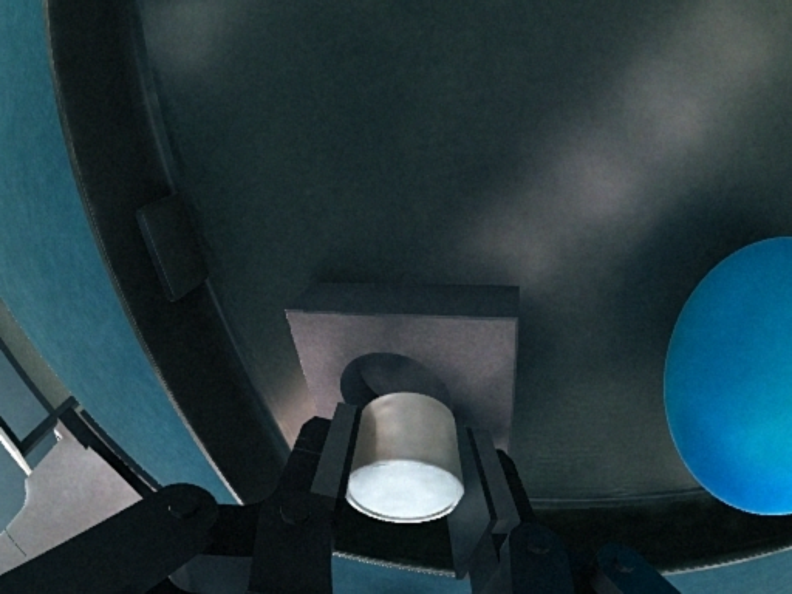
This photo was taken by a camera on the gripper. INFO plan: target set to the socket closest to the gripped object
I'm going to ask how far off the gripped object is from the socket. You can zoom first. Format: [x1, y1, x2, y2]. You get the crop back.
[310, 270, 540, 500]
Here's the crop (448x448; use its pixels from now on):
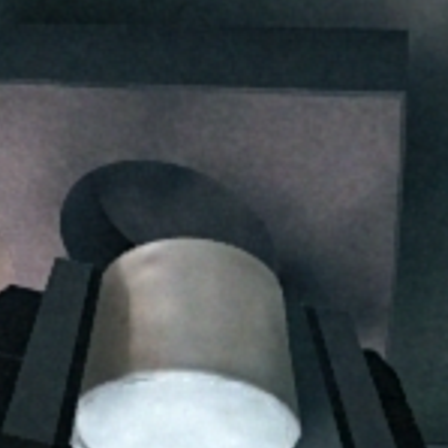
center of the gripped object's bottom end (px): (189,303)
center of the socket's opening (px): (165,252)
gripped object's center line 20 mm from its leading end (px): (183,415)
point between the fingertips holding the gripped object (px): (186,366)
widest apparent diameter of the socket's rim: 227 px
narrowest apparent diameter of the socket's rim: 157 px
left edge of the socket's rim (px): (60,209)
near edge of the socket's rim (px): (195,170)
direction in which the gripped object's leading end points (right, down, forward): [0.06, -0.49, 0.87]
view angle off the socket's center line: 46.6°
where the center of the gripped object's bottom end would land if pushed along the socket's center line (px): (199,276)
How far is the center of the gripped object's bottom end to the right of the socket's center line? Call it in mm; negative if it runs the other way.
6.2
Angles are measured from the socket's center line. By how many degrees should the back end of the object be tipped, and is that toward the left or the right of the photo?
12.6°, toward the left.
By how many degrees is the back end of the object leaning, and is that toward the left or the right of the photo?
12.6°, toward the right.
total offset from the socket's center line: 6.6 mm
